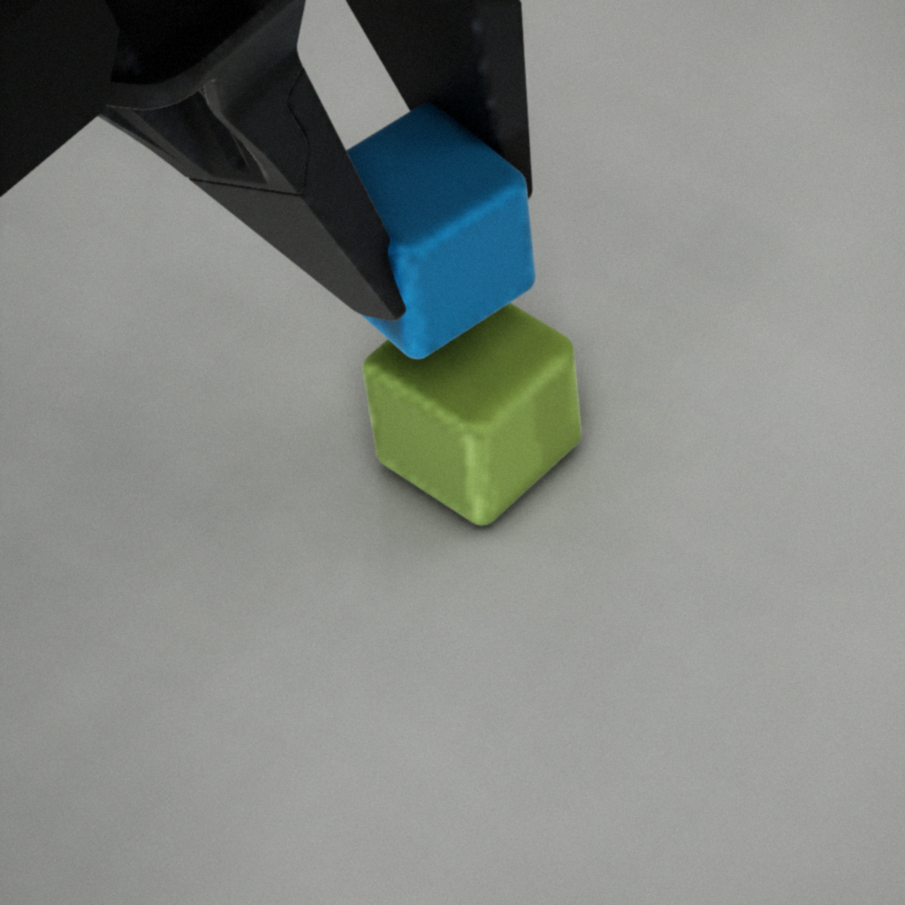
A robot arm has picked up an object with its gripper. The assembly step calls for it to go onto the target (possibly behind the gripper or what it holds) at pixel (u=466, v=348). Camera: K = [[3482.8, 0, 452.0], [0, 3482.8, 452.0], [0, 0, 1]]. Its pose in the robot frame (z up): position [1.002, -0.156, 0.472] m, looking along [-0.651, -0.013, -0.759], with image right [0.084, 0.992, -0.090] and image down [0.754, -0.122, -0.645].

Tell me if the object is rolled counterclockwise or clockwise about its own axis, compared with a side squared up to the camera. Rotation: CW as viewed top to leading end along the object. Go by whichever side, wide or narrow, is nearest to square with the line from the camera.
Counterclockwise
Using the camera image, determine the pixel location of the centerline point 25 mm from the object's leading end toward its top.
(416, 178)
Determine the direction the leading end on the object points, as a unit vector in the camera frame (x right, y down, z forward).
[0.09, 0.65, 0.75]
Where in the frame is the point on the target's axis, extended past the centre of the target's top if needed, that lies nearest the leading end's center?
(460, 304)
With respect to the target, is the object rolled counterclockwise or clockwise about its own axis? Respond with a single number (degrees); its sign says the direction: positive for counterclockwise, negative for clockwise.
-9
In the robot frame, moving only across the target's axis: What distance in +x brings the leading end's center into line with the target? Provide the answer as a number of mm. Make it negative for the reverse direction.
5
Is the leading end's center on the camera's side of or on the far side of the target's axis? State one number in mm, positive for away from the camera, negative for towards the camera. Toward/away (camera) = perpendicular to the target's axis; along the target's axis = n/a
5
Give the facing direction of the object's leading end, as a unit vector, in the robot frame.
[0.01, 0.00, -1.00]
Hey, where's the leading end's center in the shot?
(430, 287)
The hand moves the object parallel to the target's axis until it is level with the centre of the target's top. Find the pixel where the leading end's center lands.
(436, 331)
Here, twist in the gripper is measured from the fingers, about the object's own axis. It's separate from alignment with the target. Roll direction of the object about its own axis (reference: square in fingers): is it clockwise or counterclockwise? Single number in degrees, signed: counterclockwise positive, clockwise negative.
-12
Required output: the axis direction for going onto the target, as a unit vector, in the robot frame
[0.00, 0.00, -1.00]
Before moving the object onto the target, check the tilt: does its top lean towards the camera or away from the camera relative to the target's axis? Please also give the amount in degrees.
0°
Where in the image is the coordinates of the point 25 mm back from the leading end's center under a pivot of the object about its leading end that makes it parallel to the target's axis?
(415, 179)
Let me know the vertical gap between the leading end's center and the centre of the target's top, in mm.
11 mm
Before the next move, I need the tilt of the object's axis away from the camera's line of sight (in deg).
44°
